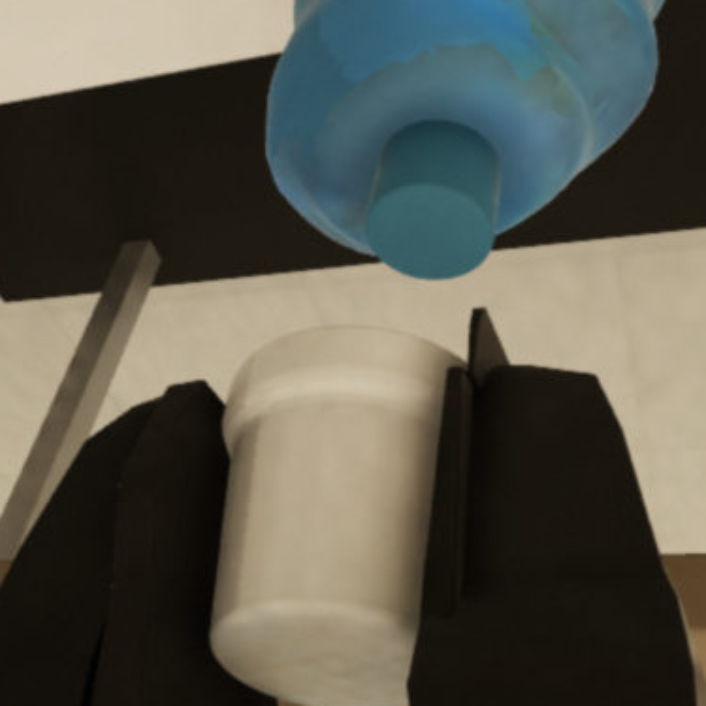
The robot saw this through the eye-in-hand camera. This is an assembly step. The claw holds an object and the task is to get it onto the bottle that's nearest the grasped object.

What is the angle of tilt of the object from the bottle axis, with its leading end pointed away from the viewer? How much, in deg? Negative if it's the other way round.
0
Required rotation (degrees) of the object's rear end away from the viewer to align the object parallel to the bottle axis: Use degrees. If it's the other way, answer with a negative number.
0
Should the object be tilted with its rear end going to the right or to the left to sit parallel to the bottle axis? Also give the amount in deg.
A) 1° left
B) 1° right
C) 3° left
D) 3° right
C
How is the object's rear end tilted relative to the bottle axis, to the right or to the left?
right
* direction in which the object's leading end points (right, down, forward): [0.11, -0.74, 0.66]
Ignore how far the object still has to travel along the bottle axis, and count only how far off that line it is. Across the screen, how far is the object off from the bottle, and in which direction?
3.3 mm to the left
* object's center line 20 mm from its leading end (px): [337, 616]
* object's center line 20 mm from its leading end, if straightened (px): [326, 615]
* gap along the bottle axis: 32.6 mm
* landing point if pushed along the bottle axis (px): [408, 184]
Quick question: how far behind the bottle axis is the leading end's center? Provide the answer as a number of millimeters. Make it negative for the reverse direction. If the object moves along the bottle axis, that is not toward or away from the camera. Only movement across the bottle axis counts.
-7.3
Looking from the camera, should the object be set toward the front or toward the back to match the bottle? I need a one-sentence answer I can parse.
It should be set toward the back.
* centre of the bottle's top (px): [428, 236]
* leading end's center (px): [364, 413]
